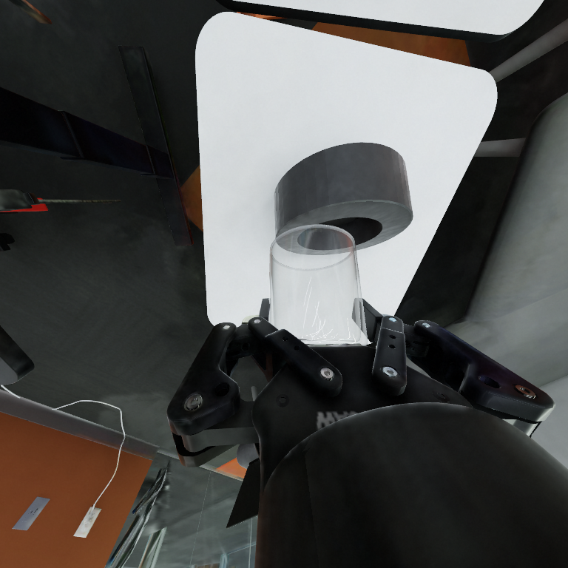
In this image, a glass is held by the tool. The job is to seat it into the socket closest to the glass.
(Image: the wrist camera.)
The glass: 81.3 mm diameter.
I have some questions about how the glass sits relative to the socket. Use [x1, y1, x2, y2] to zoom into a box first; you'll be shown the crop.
[140, 160, 410, 430]
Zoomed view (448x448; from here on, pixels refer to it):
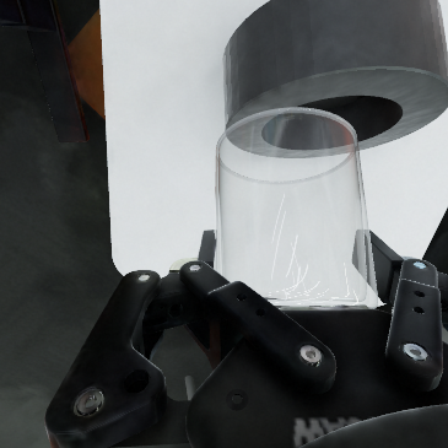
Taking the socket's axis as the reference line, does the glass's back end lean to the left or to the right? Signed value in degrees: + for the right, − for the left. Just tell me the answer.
1
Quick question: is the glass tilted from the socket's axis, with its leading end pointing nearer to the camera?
No
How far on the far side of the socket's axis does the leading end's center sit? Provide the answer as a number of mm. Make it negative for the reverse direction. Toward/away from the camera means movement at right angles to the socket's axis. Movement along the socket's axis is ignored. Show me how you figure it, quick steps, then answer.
Leading end at (284, 152), socket at (327, 128)
Gap along the axis ≈ 17.7 mm
Pushed straight in, it lands at (282, 123)
Its miss has a component of 11.1 px nearer to the camera
Scale that way ≈ 0.6 px/mm
Offset = 11.1 / 0.6 = 18.5 mm
Final answer: -18.5
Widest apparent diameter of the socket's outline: 143 px
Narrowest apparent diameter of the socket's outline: 49 px
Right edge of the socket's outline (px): (400, 119)
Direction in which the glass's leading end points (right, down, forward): [0.01, -0.94, 0.35]
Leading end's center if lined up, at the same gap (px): (329, 155)
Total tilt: 14°
